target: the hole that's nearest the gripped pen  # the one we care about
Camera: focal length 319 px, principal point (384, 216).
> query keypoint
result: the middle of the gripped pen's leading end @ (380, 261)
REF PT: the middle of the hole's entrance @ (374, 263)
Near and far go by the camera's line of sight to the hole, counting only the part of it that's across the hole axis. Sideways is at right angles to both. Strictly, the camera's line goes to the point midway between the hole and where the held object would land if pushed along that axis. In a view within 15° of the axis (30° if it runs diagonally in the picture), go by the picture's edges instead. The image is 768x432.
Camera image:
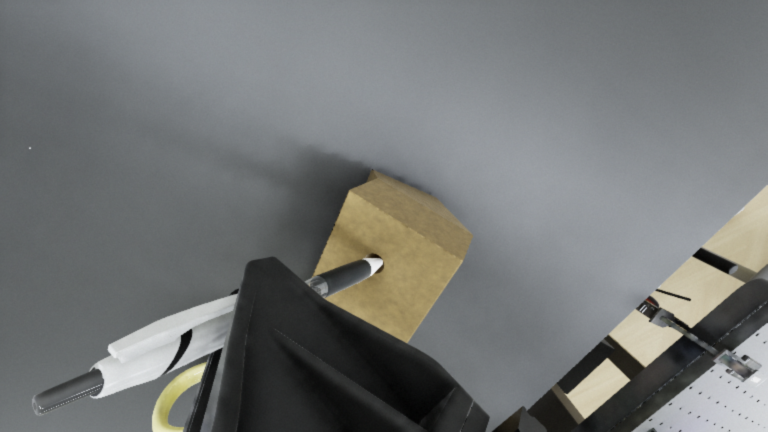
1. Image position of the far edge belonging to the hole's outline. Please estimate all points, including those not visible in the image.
(367, 269)
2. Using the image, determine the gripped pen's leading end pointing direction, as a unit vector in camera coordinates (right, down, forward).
[0.48, -0.08, 0.87]
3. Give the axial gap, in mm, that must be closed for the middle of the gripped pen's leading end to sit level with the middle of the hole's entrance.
2.2 mm
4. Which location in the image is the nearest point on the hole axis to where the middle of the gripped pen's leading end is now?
(372, 265)
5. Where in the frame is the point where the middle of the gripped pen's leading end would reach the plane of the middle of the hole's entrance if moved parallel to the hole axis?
(381, 260)
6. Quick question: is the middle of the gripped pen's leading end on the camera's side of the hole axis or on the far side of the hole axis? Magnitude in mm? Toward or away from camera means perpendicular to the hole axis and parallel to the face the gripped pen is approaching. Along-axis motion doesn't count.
5.4 mm to the camera's side
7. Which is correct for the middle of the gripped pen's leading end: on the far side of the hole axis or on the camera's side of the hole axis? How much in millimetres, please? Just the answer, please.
5.4 mm to the camera's side
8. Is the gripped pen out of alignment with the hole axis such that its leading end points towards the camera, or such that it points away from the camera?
away
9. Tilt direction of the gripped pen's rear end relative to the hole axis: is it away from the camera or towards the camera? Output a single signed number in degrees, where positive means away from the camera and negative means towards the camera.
-3.6
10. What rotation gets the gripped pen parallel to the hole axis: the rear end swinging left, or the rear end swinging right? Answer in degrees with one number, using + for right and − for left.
+11.9
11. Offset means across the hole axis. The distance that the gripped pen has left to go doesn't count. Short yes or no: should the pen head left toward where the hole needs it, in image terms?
Yes
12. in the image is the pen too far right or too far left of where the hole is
too far right
